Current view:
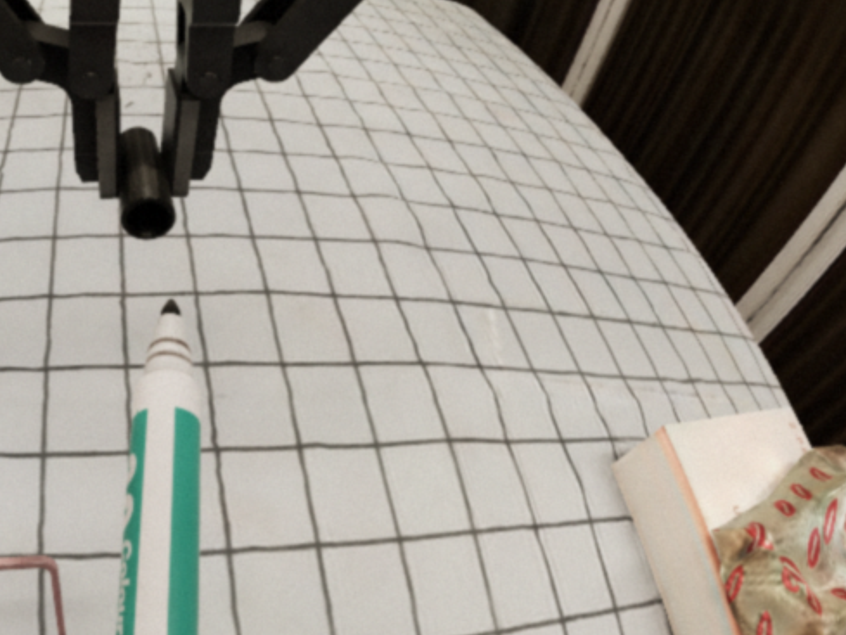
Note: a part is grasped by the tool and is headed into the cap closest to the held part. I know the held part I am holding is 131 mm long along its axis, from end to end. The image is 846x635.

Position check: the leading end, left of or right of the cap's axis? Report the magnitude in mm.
2.7 mm right

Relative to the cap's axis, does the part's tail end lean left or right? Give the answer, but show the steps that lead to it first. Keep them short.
Leading end at (171, 300)
50 mm back along its center line: (164, 459)
If it were straight, that would be at (197, 459)
The difference has a component of 32.0 px left
At about 4.42 px/mm, that's 32.0 / 4.42 = 7.2 mm
Its tail end leans asin(7.2 / 50) = 8° that way, so its leading end points right
Answer: Left

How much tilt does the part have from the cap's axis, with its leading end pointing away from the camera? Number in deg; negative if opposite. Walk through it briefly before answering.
If it were straight, the part would be seen about 46° from end-on
It's seen about 45° from end-on
Its tail end leans 46 - 45 = 1° towards the camera, so its leading end points away from the camera
Answer: 1

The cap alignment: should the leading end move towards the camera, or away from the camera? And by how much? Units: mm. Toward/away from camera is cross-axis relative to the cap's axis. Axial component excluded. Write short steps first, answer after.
Leading end at (171, 300), cap at (148, 220)
Gap along the axis ≈ 25.9 mm
Pushed straight in, it lands at (161, 239)
Its miss has a component of 20.8 px away from the camera
Scale that way ≈ 2.57 px/mm
Offset = 20.8 / 2.57 = 8.1 mm
Answer: 8.1 mm towards

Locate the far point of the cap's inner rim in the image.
(151, 236)

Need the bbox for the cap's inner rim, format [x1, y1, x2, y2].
[126, 202, 170, 236]

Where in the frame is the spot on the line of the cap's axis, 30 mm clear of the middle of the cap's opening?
(159, 291)
